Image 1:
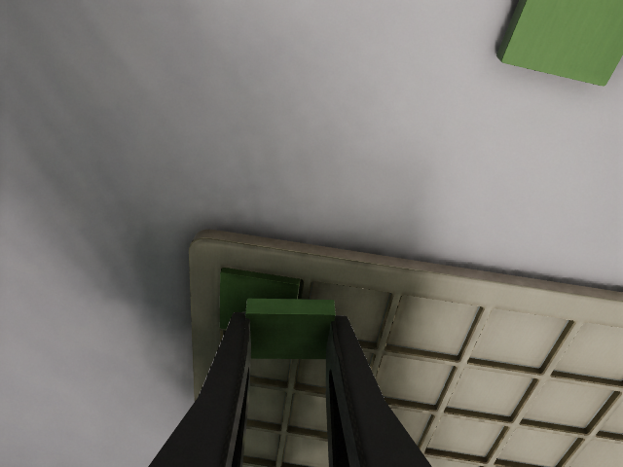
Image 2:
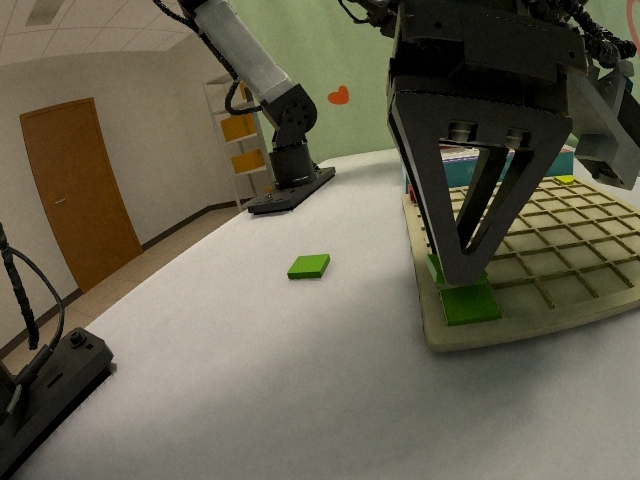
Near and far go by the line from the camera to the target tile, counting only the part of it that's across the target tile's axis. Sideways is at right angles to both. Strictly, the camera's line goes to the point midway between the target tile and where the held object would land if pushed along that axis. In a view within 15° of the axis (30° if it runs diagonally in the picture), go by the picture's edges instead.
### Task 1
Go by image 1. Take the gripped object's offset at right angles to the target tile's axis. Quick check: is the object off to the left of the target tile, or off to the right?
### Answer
It's off to the right.
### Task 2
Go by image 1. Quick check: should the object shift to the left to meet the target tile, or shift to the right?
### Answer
It should shift to the left.
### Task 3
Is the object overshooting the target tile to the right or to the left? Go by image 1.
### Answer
right
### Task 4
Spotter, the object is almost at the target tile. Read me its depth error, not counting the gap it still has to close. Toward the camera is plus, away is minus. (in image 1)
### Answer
+6.0 mm
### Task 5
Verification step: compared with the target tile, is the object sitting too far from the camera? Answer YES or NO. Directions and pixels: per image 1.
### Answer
NO
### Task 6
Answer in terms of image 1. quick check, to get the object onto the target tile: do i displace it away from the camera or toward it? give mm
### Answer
away from the camera, 6.0 mm
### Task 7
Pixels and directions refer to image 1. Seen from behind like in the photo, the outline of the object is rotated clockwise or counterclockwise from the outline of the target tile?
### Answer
counterclockwise
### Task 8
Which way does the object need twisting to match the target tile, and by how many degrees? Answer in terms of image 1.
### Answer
Clockwise, 3°
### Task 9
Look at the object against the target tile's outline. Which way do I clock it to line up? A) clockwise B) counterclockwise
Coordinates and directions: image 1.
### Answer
A
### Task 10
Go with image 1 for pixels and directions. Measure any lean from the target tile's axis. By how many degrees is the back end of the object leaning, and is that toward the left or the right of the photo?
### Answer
9°, toward the right.
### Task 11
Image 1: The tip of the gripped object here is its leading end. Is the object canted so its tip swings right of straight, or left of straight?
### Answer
Left
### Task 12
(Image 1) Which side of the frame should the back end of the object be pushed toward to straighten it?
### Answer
Left
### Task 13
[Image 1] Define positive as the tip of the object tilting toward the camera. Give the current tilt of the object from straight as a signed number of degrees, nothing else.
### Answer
10
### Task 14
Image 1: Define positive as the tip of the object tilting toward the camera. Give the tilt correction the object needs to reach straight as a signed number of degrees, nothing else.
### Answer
-10
